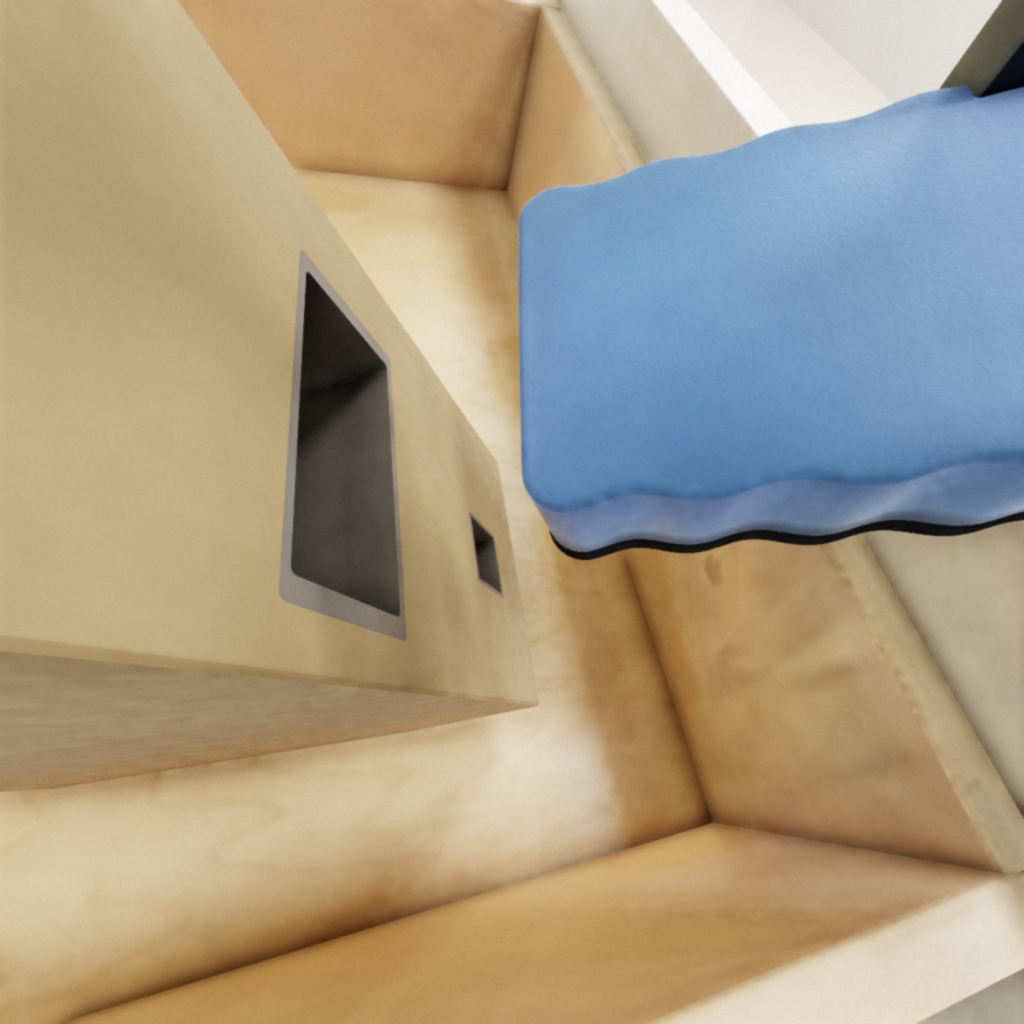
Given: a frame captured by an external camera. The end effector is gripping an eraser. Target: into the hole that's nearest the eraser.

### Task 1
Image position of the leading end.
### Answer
(531, 380)

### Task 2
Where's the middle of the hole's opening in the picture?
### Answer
(352, 439)

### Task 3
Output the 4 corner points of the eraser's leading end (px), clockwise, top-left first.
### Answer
(513, 202), (541, 309), (549, 549), (515, 499)

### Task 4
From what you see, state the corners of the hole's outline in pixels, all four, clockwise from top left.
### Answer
(306, 267), (386, 365), (400, 617), (289, 576)

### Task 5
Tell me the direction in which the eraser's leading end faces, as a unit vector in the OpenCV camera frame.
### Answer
[-0.97, 0.09, 0.23]

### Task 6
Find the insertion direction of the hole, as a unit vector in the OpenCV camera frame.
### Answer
[-0.94, 0.27, 0.21]

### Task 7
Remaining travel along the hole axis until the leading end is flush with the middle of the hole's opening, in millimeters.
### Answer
31.3 mm

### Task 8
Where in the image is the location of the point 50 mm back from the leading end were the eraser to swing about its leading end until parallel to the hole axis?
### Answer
(891, 255)

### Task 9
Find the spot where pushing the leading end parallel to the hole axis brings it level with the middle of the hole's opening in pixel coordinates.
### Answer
(354, 442)

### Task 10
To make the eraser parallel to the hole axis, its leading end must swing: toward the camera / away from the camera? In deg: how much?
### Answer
Toward, 4.6°

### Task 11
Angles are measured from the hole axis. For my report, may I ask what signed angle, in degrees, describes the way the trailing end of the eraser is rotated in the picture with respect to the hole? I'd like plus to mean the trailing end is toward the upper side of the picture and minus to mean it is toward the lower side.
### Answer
-9.7°

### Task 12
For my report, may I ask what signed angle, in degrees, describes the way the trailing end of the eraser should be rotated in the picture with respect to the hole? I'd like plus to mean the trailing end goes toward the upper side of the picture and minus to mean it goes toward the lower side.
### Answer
+9.7°

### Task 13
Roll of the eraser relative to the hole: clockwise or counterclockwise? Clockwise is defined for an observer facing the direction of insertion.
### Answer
Counterclockwise
